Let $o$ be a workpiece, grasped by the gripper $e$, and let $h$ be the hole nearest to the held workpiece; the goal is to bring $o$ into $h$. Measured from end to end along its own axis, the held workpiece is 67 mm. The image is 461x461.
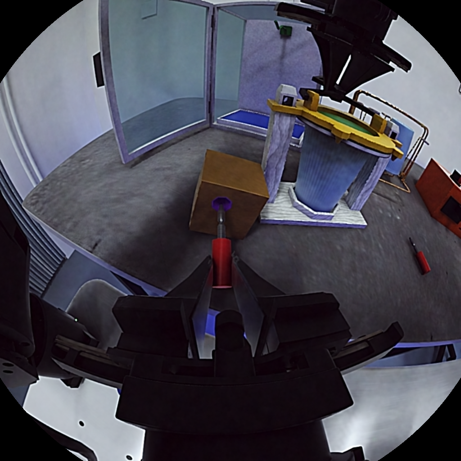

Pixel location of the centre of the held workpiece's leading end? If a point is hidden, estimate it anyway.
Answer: (221, 204)
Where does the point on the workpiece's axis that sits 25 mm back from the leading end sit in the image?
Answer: (221, 232)
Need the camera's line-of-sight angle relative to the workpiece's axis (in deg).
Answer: 59
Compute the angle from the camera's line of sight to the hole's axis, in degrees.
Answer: 43
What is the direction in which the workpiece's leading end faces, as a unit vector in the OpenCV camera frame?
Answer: [-0.03, -0.92, 0.39]
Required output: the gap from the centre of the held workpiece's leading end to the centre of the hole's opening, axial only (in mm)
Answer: 2
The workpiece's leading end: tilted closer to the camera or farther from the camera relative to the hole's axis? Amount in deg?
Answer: 16 degrees closer
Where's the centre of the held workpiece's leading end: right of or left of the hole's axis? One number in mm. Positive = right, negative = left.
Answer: 0
